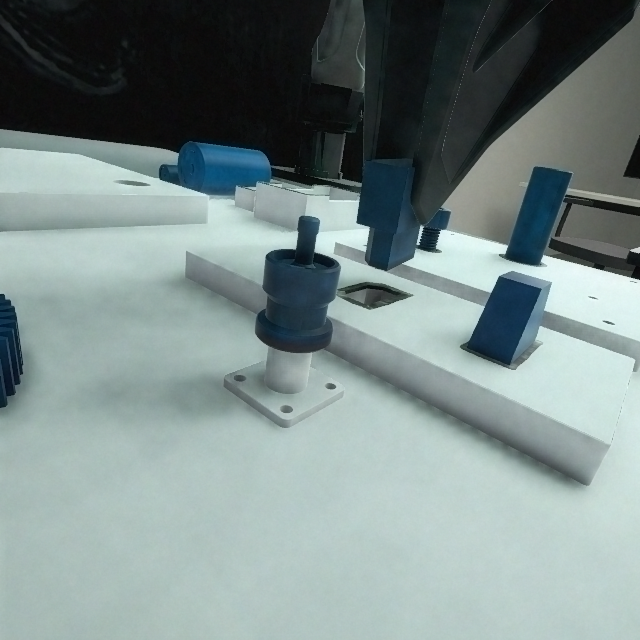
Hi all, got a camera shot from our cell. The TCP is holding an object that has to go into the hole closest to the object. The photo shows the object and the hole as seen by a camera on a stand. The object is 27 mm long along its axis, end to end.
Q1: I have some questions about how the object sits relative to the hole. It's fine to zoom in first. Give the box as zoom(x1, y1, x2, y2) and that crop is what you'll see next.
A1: zoom(220, 100, 470, 350)
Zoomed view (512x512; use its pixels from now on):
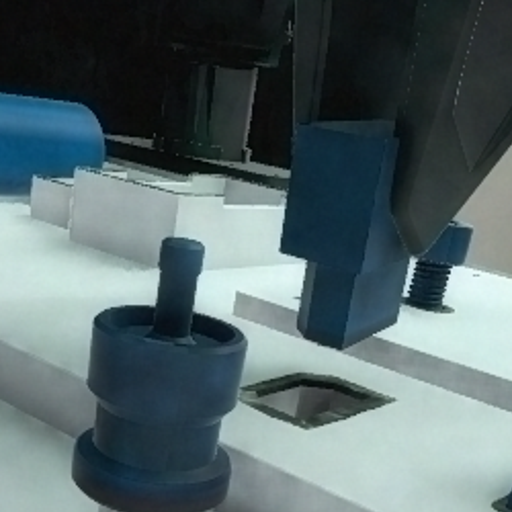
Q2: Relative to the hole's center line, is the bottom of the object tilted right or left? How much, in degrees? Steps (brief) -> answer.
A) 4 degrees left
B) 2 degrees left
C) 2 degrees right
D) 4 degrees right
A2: Bottom at [342, 327]
20 mm back along its center line: [369, 182]
If it were straight, that would be at [374, 181]
The difference has a component of 5.0 px left
At about 7.64 px/mm, that's 5.0 / 7.64 = 0.7 mm
Its back end leans asin(0.7 / 20) = 2° that way, so its bottom points right
=> C
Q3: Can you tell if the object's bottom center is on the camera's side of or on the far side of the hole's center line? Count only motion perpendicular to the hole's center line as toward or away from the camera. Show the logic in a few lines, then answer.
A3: Bottom at [342, 327], hole at [308, 396]
Gap along the axis ≈ 8.5 mm
Pushed straight in, it lands at [330, 384]
Its miss has a component of 15.9 px away from the camera
Scale that way ≈ 2.07 px/mm
Offset = 15.9 / 2.07 = 7.7 mm
=> Far side
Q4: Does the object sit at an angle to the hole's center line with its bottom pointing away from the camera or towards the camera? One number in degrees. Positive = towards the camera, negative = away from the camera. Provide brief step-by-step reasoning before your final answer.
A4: If it were straight, the object would be seen about 77° from end-on
It's seen about 72° from end-on
Its back end leans 77 - 72 = 5° towards the camera, so its bottom points away from the camera
=> -5
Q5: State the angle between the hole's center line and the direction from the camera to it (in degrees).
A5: 72 degrees
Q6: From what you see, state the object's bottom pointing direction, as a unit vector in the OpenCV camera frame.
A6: [-0.10, 0.88, 0.46]
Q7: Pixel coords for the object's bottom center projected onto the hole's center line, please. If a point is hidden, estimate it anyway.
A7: [321, 336]
